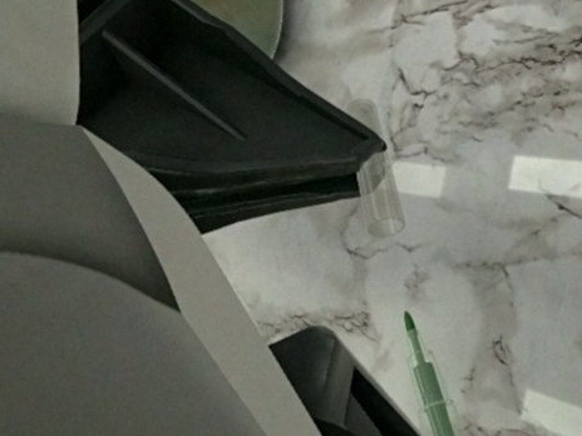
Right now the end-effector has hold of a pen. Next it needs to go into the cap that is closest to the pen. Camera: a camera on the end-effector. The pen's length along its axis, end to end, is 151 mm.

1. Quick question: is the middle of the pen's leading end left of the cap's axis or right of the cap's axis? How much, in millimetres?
0 mm
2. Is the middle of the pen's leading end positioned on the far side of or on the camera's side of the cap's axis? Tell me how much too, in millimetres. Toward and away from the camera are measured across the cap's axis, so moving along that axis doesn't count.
6 mm to the far side
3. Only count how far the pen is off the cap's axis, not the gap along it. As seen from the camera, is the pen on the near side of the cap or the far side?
far
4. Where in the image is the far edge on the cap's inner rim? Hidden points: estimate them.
[388, 235]
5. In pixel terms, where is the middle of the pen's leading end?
[405, 310]
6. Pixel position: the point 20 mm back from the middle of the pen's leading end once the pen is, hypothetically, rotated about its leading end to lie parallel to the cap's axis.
[421, 382]
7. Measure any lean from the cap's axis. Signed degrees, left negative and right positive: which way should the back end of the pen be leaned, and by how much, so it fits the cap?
-4°
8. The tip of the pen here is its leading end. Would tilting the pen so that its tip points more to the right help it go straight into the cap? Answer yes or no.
yes
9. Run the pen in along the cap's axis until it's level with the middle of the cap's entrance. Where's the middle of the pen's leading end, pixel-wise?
[389, 238]
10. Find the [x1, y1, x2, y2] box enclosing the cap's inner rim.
[371, 219, 402, 235]
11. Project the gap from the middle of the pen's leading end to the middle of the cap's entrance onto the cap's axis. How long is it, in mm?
22 mm
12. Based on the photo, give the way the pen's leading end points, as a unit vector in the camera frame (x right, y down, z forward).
[-0.29, -0.87, 0.39]
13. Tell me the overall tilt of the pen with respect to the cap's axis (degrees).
4
